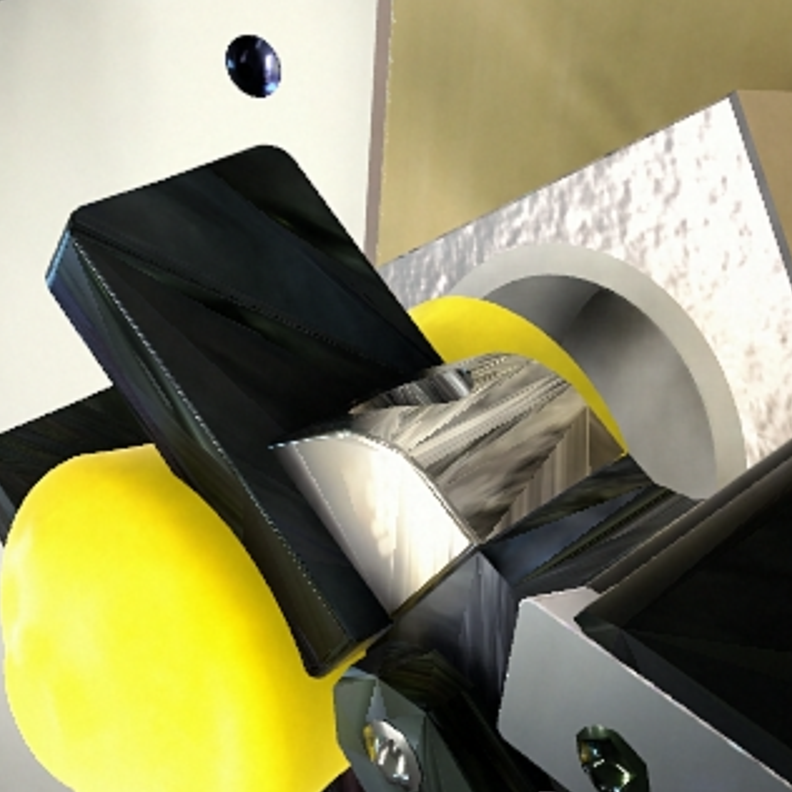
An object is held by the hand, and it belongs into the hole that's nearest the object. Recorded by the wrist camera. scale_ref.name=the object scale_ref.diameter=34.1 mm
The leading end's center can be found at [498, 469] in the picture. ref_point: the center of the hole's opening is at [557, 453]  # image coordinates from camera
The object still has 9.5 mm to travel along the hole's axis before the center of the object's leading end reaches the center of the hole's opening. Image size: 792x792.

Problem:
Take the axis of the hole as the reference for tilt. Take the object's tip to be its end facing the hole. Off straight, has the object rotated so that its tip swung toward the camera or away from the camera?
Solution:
Toward the camera
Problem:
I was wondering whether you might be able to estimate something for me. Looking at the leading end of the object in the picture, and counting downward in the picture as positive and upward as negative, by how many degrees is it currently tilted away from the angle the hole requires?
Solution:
-11°
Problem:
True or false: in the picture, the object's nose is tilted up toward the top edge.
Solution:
True
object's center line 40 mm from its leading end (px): [141, 663]
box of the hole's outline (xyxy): [426, 275, 715, 630]
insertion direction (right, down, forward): [0.74, -0.10, 0.67]
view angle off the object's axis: 51°
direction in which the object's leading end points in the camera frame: [0.76, -0.31, 0.57]
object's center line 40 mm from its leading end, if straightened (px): [144, 560]
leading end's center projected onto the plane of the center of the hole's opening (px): [561, 452]
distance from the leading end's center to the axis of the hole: 0.5 mm
